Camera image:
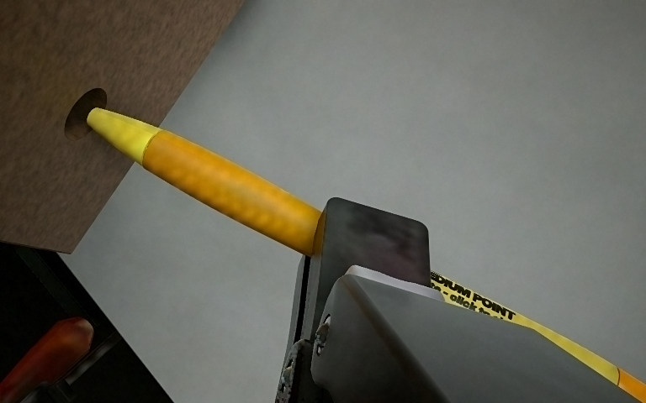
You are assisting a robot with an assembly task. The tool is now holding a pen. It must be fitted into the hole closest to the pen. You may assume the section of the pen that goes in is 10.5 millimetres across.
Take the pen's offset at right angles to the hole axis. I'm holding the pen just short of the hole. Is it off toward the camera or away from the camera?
It's off away from the camera.
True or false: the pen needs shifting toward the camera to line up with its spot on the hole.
True
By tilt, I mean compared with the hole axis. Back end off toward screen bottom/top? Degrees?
Toward screen top, 4°
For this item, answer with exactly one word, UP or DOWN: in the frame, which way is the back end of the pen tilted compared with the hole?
UP
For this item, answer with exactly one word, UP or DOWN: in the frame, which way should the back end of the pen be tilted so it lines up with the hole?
DOWN
